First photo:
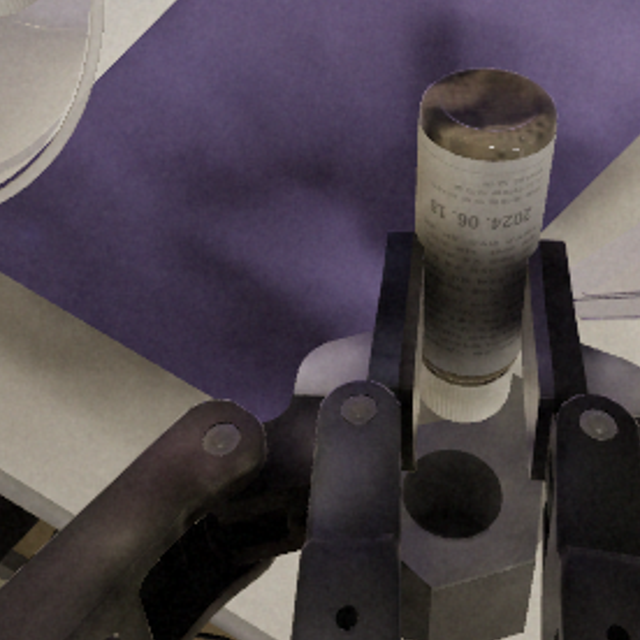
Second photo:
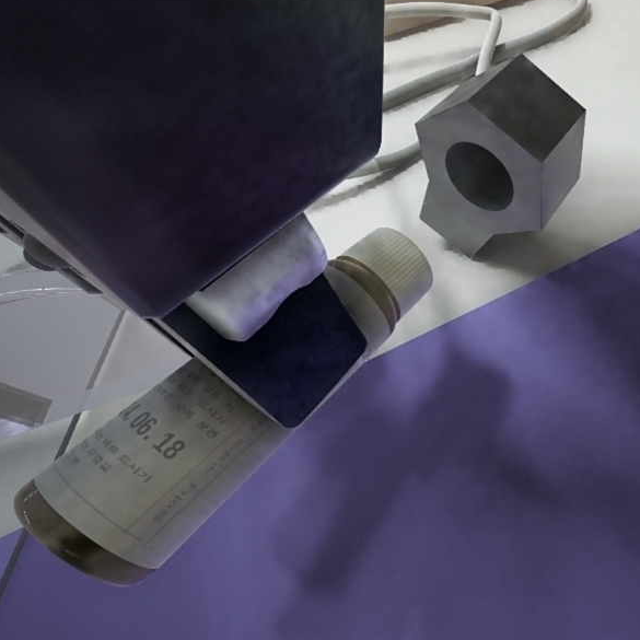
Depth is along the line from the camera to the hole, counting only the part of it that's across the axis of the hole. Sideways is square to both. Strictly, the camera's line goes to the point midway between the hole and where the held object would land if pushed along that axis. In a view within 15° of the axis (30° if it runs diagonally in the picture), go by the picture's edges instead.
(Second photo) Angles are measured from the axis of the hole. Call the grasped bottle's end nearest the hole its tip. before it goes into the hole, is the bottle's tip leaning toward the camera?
no

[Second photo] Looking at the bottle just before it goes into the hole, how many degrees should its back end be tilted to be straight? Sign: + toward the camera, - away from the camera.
-5°

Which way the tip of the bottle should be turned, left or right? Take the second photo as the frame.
It should be turned to the left.
